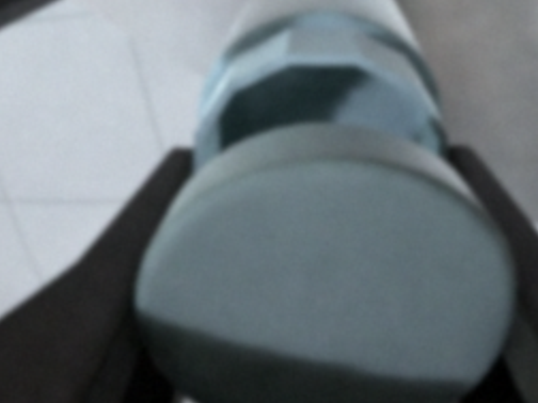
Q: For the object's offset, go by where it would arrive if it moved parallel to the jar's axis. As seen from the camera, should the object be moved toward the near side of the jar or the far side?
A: near
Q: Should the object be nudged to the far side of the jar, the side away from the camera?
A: No
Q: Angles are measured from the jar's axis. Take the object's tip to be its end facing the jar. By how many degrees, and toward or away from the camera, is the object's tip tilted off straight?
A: 10 degrees, away from the camera.
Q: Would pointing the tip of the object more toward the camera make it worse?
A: No
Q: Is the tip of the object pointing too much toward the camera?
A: No
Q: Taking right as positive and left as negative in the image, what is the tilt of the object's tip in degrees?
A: -2°
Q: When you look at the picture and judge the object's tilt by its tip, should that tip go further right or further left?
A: The tip should go further right.
